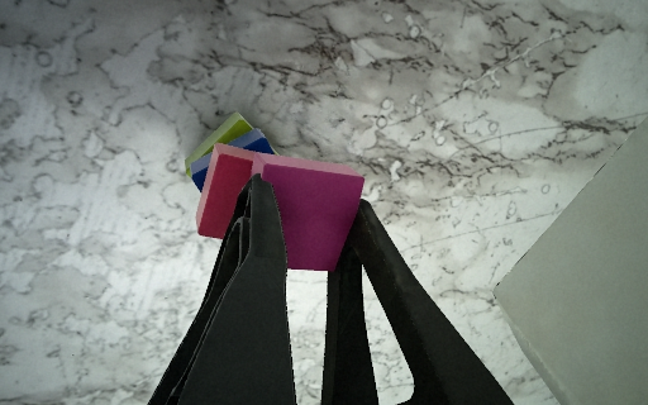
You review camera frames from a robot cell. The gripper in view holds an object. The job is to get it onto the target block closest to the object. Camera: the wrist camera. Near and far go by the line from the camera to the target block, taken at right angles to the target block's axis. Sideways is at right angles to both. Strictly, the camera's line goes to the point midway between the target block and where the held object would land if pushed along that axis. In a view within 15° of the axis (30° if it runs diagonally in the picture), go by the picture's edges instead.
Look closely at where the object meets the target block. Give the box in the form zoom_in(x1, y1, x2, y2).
zoom_in(140, 40, 430, 330)
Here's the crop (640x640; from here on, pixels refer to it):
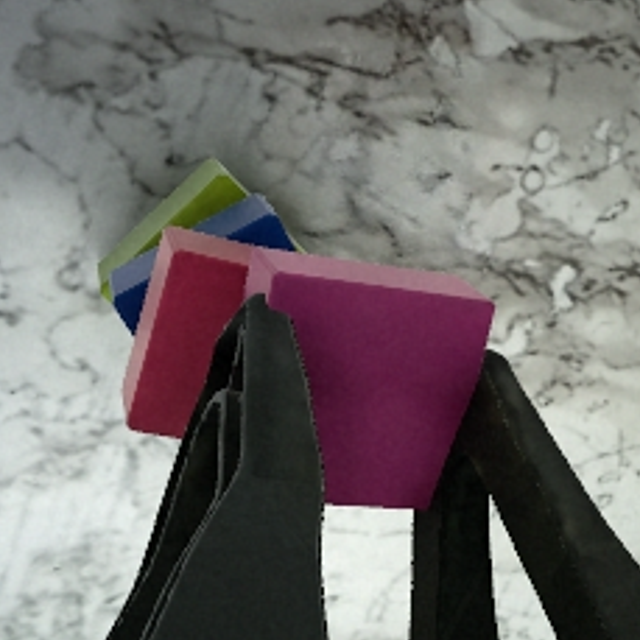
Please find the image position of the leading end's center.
(337, 364)
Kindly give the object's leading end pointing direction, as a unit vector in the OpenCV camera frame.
[-0.32, -0.32, 0.89]
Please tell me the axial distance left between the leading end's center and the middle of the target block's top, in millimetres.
16.6 mm
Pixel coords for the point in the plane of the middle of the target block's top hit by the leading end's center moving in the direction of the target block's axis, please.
(311, 324)
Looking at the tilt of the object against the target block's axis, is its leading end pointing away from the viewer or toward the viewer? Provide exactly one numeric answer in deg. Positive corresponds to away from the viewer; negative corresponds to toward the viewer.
2
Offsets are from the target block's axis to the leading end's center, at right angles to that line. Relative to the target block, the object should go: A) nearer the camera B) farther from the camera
B
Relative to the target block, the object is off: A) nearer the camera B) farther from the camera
A
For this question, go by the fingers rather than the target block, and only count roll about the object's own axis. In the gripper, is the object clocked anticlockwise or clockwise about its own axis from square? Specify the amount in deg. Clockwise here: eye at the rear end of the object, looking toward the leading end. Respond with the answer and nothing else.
Anticlockwise, 7°
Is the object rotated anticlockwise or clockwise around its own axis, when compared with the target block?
Anticlockwise
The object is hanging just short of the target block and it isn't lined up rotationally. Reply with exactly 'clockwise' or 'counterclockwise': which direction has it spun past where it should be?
counterclockwise
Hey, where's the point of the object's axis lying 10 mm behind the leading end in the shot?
(357, 389)
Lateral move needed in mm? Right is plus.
-11.3 mm
